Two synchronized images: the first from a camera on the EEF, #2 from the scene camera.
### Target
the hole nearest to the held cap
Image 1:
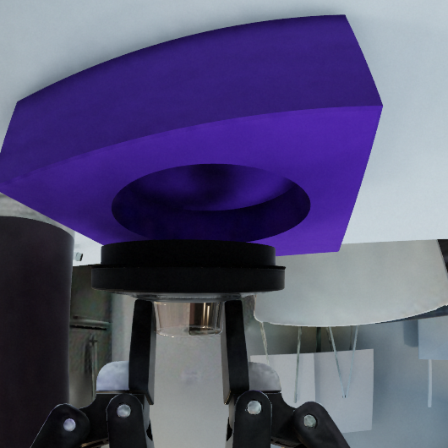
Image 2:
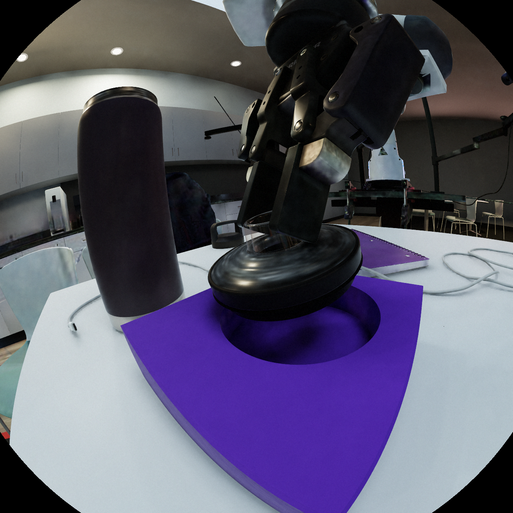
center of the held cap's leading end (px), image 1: (188, 249)
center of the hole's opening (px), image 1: (211, 215)
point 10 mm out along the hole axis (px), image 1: (211, 238)
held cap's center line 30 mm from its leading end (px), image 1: (188, 323)
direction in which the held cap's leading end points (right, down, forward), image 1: [0.01, -1.00, -0.02]
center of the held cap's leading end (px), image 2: (288, 276)
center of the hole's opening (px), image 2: (300, 308)
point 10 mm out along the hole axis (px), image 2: (299, 290)
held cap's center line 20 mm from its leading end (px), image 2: (278, 241)
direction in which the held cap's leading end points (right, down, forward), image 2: [0.29, 0.90, 0.34]
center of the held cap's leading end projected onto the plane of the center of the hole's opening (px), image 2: (289, 301)
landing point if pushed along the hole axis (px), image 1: (188, 215)
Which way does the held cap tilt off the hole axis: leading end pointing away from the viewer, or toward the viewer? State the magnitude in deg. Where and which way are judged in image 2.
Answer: away, 7 degrees
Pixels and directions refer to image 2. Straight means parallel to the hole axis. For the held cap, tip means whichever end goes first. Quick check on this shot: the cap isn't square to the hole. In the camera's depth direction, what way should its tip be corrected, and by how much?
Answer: Toward the camera, 7°
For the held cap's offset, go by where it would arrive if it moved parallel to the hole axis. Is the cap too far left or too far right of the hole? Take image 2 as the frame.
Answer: left
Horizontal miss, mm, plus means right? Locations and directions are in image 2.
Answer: -5.6 mm
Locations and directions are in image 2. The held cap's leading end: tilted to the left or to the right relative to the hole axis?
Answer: right
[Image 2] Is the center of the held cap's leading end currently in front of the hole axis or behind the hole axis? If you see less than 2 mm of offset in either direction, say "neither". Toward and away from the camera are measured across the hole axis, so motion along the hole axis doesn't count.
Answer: behind
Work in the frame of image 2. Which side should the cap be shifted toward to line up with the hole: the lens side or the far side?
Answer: the lens side
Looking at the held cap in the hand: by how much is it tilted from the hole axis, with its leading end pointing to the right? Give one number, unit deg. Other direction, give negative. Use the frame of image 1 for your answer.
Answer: 1
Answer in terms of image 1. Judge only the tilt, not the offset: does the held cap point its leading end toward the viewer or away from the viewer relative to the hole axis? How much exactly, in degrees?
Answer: toward, 12 degrees
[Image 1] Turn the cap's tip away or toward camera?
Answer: away
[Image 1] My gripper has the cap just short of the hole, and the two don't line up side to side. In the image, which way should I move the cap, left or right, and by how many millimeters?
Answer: Right, 9.4 mm
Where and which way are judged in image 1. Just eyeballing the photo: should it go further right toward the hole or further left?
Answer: It should go further right.
